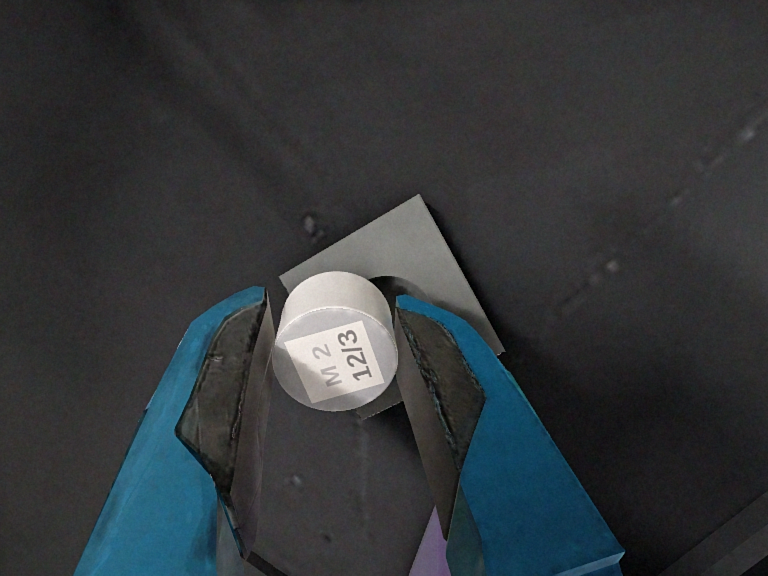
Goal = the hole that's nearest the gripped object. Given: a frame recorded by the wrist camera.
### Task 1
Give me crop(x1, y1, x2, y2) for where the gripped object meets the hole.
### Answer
crop(150, 120, 460, 430)
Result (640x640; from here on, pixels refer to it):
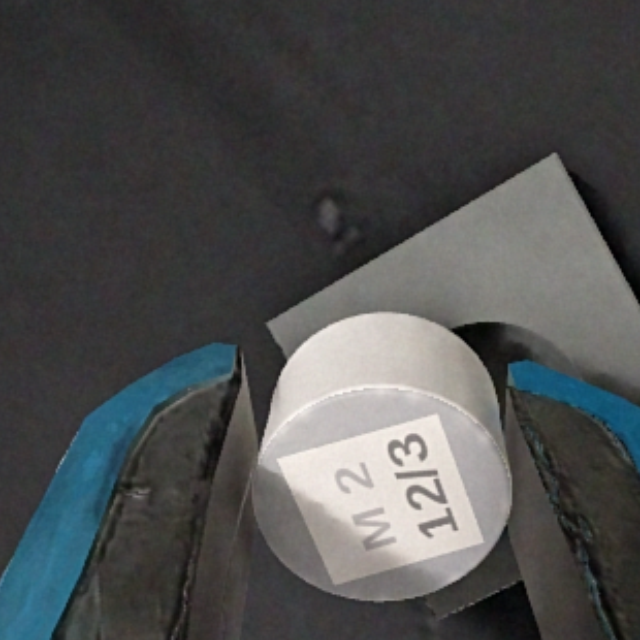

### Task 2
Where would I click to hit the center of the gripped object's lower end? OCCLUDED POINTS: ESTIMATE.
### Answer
[386, 416]

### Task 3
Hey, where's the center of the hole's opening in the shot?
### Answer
[489, 427]

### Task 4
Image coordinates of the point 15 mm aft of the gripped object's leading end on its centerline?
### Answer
[385, 460]

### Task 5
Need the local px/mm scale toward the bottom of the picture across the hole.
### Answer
4.7

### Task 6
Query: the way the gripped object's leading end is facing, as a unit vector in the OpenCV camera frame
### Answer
[-0.10, -0.40, 0.91]

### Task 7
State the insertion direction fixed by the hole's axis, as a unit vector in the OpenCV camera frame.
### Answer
[0.14, -0.13, 0.98]

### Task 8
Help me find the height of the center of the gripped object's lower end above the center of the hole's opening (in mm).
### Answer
19

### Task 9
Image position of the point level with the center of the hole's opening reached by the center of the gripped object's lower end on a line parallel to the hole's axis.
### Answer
[410, 396]

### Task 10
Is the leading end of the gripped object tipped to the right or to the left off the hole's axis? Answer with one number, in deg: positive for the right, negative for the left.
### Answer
-14

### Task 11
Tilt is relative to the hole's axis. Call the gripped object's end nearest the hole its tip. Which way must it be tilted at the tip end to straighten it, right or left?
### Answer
right

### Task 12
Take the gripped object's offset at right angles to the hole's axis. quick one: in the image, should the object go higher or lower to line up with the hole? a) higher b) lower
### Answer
b

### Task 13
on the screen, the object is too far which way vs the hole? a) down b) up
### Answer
b

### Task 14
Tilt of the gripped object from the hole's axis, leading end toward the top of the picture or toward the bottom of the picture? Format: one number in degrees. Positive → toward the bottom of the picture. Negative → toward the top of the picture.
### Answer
-16

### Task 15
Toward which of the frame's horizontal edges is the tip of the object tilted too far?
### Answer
Toward the top edge
